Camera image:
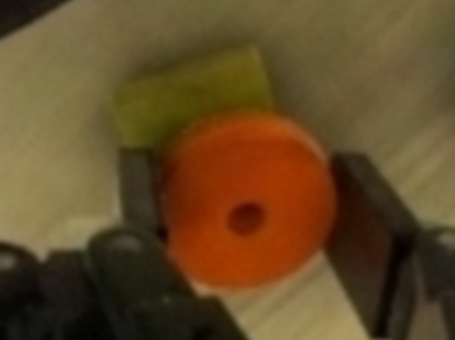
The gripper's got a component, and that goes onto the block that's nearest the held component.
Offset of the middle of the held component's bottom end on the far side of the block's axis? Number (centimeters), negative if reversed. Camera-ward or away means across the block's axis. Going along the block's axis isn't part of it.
0.84

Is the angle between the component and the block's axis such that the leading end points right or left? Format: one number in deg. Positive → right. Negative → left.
0

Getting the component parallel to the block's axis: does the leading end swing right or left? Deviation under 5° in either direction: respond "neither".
neither

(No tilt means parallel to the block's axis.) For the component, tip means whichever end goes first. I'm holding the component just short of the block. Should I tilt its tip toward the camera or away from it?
Away from the camera.

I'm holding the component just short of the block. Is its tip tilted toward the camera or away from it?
Toward the camera.
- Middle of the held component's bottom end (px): [238, 189]
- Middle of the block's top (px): [207, 150]
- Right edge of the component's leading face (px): [325, 165]
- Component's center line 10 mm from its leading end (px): [246, 217]
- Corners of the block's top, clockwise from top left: [108, 110], [262, 59], [299, 189], [156, 234]
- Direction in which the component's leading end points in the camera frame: [-0.04, -0.47, 0.88]
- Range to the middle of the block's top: 17.4 cm
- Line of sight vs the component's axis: 34°
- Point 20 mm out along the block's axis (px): [219, 198]
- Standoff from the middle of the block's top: 0.38 cm
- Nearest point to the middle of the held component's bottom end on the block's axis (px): [209, 159]
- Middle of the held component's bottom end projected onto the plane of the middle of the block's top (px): [235, 181]
